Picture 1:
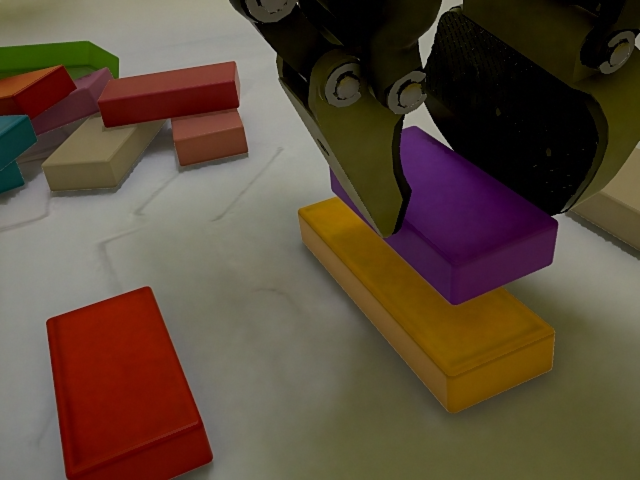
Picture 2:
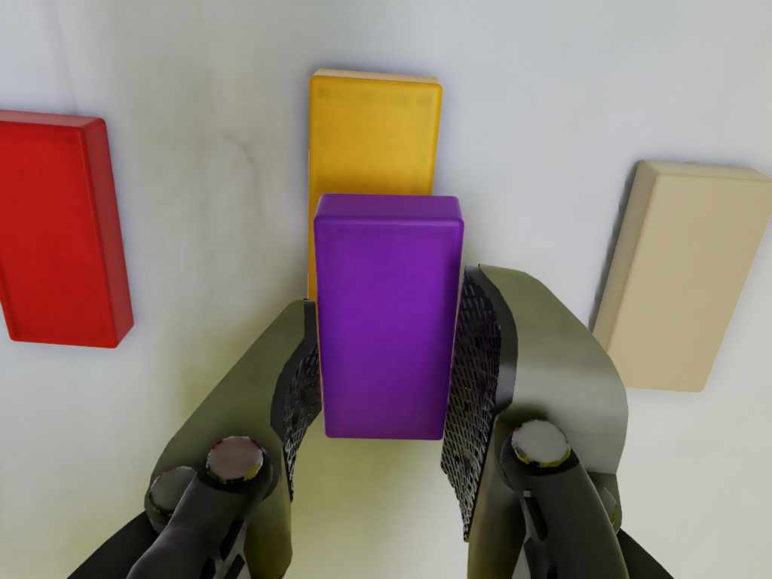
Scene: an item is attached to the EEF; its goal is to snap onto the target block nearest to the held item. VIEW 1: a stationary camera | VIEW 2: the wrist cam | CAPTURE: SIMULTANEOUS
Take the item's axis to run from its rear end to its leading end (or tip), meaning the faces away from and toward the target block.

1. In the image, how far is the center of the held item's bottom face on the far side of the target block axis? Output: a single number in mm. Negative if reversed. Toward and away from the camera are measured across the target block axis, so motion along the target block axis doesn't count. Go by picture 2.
5.1
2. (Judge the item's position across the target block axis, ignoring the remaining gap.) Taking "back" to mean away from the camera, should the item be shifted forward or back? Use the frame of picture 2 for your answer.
forward
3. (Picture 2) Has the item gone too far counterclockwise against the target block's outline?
Yes
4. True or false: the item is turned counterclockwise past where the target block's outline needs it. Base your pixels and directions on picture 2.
True
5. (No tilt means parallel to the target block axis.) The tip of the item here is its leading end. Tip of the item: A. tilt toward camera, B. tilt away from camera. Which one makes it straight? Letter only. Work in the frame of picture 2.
B
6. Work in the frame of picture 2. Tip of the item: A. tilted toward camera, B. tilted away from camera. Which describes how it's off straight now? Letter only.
A
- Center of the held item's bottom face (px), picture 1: [431, 224]
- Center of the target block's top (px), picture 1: [404, 258]
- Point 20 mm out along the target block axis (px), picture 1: [400, 195]
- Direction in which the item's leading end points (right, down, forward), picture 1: [0.08, 0.80, 0.59]
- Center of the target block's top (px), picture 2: [365, 268]
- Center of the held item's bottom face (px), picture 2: [387, 310]
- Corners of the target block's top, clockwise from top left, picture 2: [307, 73], [445, 83], [410, 415], [305, 408]
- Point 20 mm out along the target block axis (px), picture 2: [360, 307]
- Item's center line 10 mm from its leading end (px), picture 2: [386, 336]
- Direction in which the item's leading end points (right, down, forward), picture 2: [0.02, -0.53, 0.85]
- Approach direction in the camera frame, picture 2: [0.02, -0.46, 0.89]
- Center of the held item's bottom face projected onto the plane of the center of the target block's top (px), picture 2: [388, 288]
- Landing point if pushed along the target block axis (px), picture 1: [433, 260]
